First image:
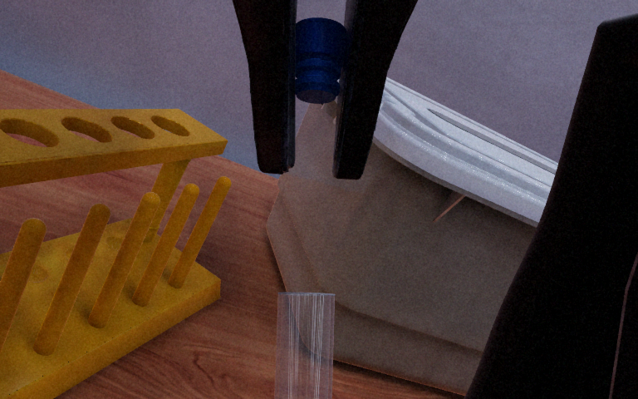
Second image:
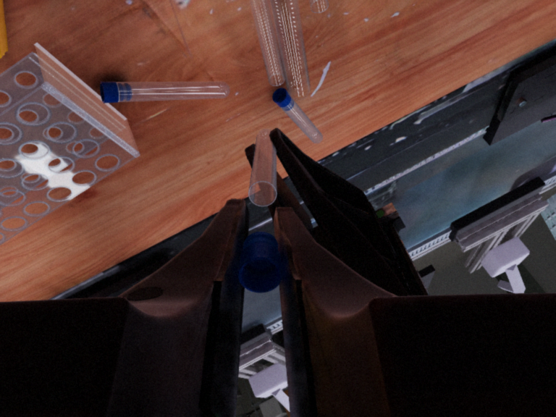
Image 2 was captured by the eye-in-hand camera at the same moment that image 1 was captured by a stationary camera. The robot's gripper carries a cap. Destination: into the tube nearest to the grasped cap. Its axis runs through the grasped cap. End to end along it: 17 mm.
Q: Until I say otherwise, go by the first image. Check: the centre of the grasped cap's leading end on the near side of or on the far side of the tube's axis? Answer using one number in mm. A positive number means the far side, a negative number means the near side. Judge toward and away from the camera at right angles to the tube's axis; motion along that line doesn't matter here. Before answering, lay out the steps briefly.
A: The first image: leading end at (315, 96), tube at (306, 293)
The second image: leading end at (260, 243), tube at (262, 194)
Let g be the gap along the axis, d the offset away from the first image's camera, and s the offset to the right in the first image
s ≈ 0.7 mm
In the first image it looks 45.4 mm out along the axis: 1.0 g - 0.03 d = 45.4
In the second image it looks 16.0 mm out along the axis: 0.45 g - 0.89 d - 0.04 s = 16.0
Solving: g = 45.6 mm, d = 5.0 mm
So: 5.0
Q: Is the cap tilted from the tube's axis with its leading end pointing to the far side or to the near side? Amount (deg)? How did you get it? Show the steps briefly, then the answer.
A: Leading end at (315, 96)
10 mm back along its center line: (318, 56)
If it were straight, that would be at (317, 56)
The difference has a component of 0.1 px to the near side
At about 1.8 px/mm, that's 0.1 / 1.8 = 0.1 mm
Its tail end leans asin(0.1 / 10) = 1° that way, so its leading end points to the far side
So: 1° to the far side
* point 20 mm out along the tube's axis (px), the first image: (309, 200)
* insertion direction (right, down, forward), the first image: [-0.03, 0.98, -0.19]
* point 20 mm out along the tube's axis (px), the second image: (261, 217)
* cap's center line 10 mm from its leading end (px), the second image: (260, 261)
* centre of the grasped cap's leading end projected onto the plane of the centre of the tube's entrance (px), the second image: (264, 183)
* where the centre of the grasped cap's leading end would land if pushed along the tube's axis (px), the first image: (309, 294)
